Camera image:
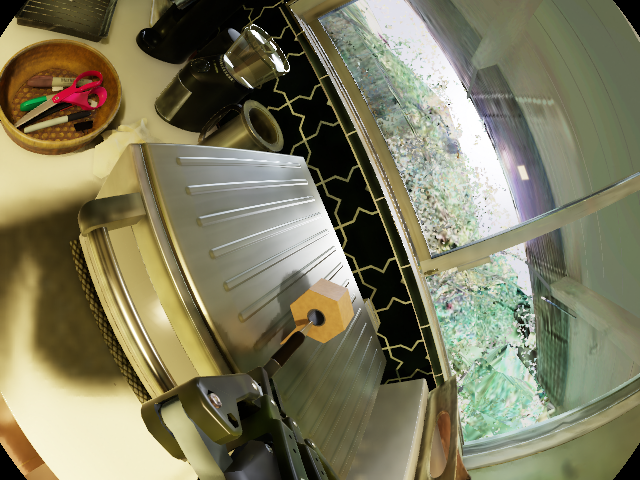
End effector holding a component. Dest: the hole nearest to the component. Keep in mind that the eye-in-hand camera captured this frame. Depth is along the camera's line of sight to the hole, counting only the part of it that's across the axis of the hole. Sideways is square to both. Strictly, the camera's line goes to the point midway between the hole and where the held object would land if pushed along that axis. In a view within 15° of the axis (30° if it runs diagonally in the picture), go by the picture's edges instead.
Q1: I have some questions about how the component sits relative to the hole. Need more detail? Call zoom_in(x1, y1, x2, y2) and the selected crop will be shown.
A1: zoom_in(260, 280, 360, 380)
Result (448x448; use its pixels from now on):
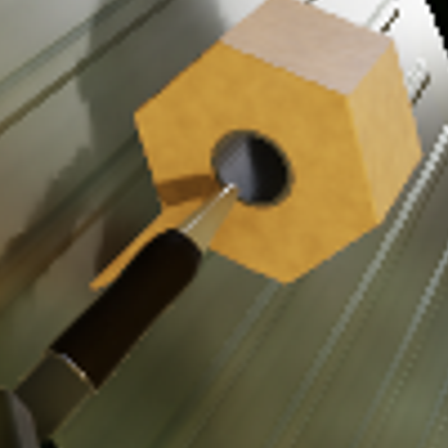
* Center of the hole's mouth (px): (251, 169)
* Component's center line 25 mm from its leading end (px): (152, 280)
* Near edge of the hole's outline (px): (272, 145)
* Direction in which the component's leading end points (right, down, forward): [0.54, -0.45, 0.71]
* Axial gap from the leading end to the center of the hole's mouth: 4.2 mm
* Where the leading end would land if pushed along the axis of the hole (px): (243, 177)
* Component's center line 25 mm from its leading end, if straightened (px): (172, 257)

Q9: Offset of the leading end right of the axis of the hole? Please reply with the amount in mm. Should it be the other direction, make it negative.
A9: -0.1

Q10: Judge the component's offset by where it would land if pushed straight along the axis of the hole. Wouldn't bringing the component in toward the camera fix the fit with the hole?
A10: Yes

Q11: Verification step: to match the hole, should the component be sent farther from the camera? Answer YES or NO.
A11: NO

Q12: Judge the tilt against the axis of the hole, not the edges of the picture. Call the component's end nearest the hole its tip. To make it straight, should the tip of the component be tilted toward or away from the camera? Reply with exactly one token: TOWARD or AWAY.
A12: AWAY

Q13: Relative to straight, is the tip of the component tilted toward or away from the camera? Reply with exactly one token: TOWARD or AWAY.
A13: TOWARD
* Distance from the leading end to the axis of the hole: 2.8 mm
